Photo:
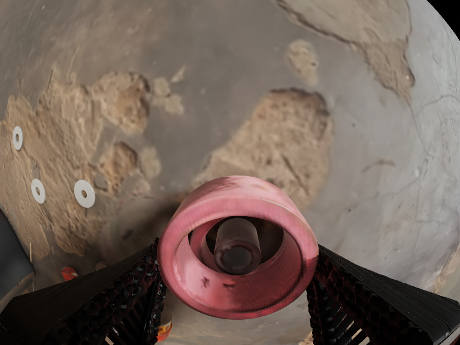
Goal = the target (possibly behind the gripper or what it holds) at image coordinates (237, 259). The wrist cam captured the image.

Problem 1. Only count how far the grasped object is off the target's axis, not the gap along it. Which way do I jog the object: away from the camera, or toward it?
away
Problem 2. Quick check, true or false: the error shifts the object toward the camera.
True
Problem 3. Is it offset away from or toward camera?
Toward
